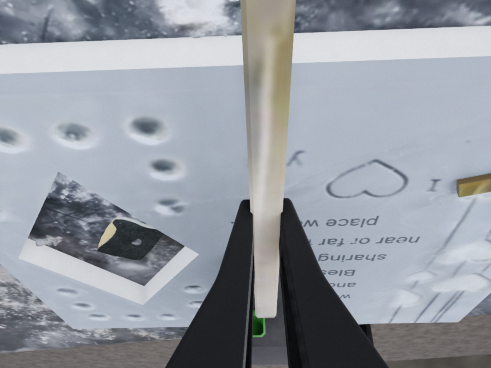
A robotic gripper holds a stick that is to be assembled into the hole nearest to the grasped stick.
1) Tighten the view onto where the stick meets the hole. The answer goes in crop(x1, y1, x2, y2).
crop(210, 258, 320, 368)
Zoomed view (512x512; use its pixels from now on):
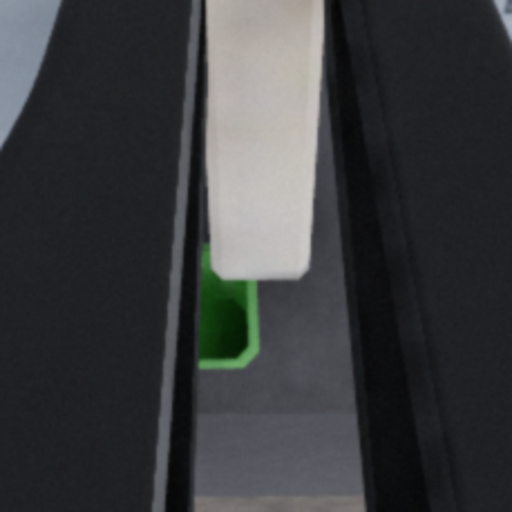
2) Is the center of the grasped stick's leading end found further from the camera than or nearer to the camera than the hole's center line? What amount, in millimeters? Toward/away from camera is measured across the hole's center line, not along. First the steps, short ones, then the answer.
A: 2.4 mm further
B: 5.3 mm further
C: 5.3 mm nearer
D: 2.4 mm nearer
Leading end at (259, 238), hole at (187, 305)
Gap along the axis ≈ 12.3 mm
Pushed straight in, it lands at (258, 280)
Its miss has a component of 24.0 px further from the camera
Scale that way ≈ 9.9 px/mm
Offset = 24.0 / 9.9 = 2.4 mm
So: A
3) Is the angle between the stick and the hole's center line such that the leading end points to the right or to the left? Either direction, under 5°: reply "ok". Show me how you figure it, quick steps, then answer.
Leading end at (259, 238)
30 mm back along its center line: (260, 112)
If it were straight, that would be at (262, 115)
The difference has a component of 1.7 px to the left
At about 11.93 px/mm, that's 1.7 / 11.93 = 0.1 mm
Its rear end leans asin(0.1 / 30) = 0° that way
So: ok
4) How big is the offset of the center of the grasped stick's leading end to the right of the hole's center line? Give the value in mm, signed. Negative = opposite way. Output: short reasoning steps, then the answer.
Leading end at (259, 238), hole at (187, 305)
Gap along the axis ≈ 12.3 mm
Pushed straight in, it lands at (258, 280)
Its miss has a component of 71.6 px to the right
Scale that way ≈ 10.0 px/mm
Offset = 71.6 / 10.0 = 7.2 mm
So: +7.2
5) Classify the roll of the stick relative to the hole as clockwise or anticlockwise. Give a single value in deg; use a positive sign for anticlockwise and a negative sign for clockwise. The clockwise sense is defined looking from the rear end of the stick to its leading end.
-1
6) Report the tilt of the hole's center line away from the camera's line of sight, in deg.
18
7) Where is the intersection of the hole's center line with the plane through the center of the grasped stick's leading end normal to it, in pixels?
(185, 264)
